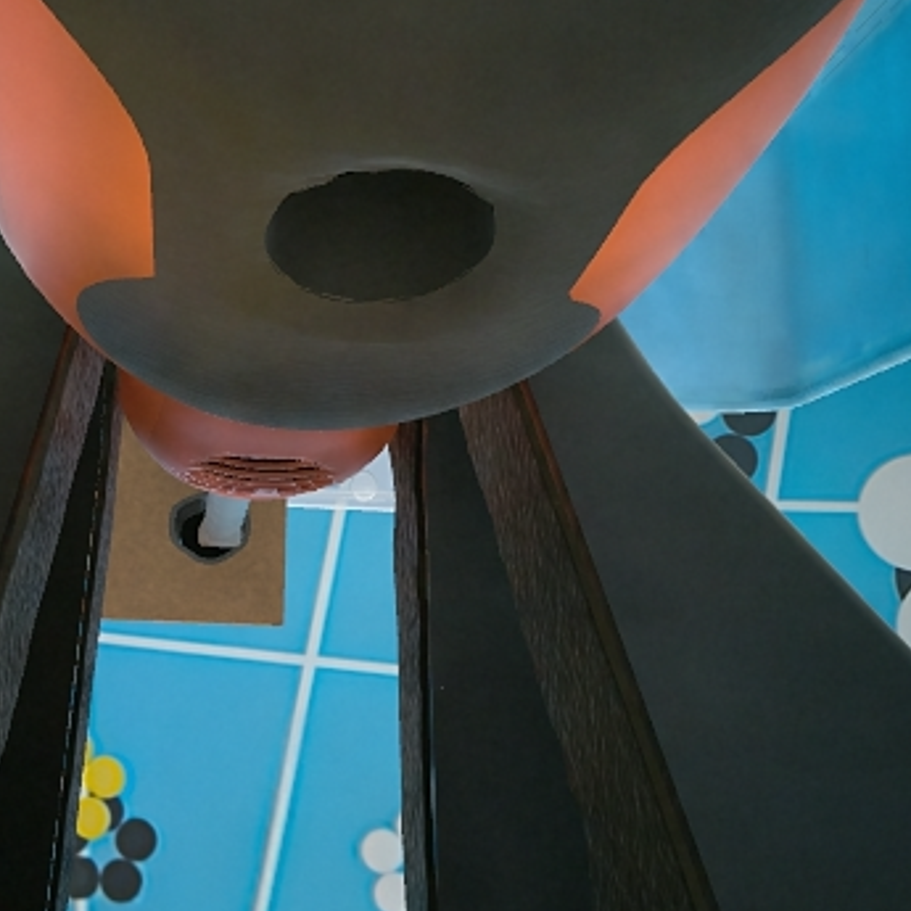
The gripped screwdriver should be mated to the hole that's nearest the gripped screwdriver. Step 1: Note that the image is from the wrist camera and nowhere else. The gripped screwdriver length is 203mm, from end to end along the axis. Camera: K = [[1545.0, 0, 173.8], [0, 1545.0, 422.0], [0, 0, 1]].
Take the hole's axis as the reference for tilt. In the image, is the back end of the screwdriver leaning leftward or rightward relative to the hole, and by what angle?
Rightward, 2°
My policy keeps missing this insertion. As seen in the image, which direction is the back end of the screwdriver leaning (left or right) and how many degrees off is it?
Right, 2 degrees
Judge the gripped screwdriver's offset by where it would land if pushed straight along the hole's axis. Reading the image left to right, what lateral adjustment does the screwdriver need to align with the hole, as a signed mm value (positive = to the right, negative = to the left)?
-1.2 mm
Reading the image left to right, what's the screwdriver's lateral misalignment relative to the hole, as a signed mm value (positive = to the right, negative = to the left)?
+1.2 mm
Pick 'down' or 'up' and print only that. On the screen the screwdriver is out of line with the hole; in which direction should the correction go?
up
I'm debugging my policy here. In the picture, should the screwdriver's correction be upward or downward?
Upward
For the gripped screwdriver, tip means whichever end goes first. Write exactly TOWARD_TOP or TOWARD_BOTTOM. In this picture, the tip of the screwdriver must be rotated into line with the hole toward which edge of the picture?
TOWARD_TOP
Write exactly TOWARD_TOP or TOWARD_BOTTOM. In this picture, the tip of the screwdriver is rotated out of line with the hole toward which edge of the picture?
TOWARD_BOTTOM
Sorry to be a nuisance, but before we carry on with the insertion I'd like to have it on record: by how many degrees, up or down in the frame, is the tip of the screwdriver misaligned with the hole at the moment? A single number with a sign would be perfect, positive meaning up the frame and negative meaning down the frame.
-5°
